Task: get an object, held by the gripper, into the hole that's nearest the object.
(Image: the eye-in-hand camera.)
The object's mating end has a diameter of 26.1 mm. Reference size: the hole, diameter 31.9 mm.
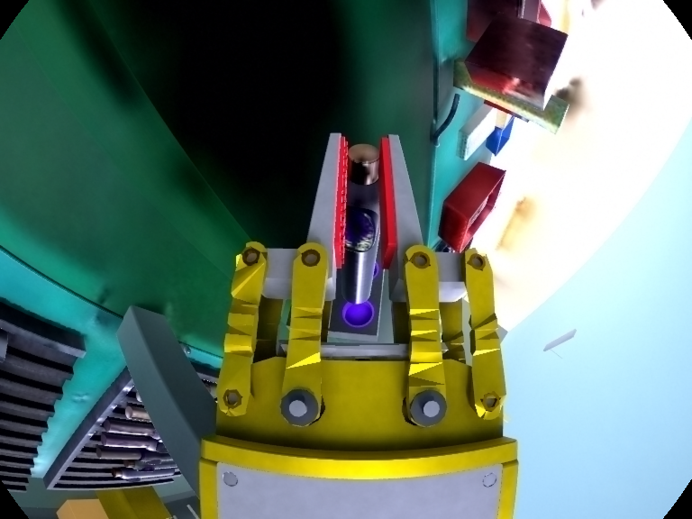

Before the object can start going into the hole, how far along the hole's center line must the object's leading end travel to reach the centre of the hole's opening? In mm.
Unclear at this size: probably 61 to 94 mm. A closer look would help.
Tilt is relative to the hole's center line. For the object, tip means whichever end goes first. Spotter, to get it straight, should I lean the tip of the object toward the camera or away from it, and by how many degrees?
Toward the camera, 1.8°
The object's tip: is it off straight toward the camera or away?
Away, by 1.8°.
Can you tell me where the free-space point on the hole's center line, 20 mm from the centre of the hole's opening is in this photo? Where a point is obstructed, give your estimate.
(356, 305)
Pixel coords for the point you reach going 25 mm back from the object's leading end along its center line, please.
(356, 278)
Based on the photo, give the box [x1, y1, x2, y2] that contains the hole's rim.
[344, 299, 372, 325]
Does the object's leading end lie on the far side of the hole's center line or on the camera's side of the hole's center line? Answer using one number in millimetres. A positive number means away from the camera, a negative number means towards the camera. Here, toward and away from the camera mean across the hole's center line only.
-7.7
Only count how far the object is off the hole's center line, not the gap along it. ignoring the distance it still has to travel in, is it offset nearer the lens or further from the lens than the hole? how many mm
nearer the lens, 7.7 mm
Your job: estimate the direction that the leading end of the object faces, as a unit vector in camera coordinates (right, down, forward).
[0.00, 0.54, 0.84]
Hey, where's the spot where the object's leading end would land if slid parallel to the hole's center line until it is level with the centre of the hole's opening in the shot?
(360, 318)
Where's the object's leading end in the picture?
(356, 291)
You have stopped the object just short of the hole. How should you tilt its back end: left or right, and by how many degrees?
Left, 5.9°
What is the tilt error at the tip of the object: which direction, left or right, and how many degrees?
Left, 5.9°
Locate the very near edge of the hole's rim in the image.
(360, 325)
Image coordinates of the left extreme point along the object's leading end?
(341, 293)
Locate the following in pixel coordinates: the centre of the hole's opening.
(358, 312)
